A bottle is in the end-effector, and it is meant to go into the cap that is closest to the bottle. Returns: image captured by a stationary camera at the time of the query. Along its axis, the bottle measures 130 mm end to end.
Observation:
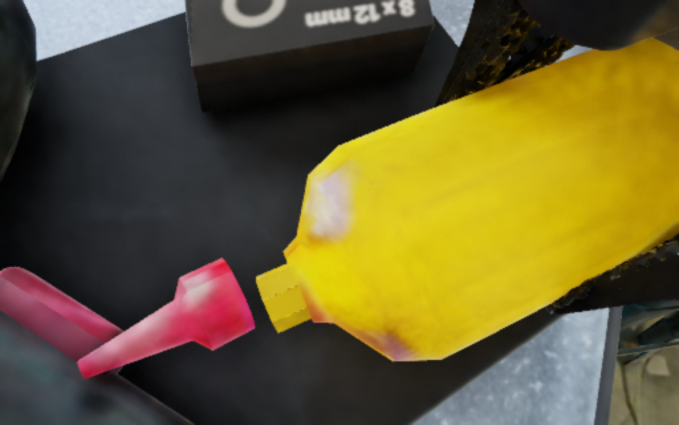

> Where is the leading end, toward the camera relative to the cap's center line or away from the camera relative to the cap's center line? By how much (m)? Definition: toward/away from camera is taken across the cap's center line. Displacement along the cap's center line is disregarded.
Hard to tell from this view: probably between 0.0040 m toward and 0.0080 m away. A closer look or another angle would help.
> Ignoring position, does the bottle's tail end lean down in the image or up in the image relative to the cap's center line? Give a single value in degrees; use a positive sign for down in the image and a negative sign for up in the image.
2
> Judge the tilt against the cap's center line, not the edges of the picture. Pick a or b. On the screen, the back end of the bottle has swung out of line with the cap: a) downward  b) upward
a
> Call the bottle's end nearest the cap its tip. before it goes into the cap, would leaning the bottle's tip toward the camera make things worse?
no
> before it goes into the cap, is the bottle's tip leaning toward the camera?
no
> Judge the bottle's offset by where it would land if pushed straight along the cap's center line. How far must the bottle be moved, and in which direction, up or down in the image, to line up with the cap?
5.7 mm up
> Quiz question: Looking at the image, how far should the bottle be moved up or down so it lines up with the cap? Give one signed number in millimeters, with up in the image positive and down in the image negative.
+5.7 mm
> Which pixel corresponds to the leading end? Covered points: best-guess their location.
[266, 304]
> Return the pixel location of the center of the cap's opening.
[237, 293]
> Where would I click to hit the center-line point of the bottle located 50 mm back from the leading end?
[442, 227]
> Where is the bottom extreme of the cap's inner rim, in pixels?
[250, 324]
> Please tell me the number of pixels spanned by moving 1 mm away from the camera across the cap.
0.5
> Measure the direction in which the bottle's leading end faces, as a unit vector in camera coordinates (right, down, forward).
[-0.91, 0.38, -0.13]
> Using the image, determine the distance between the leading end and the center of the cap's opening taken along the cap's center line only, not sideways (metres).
0.0053 m
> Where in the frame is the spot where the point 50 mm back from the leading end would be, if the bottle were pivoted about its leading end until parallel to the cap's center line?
[423, 228]
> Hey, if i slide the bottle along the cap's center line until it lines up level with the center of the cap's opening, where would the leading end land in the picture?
[247, 314]
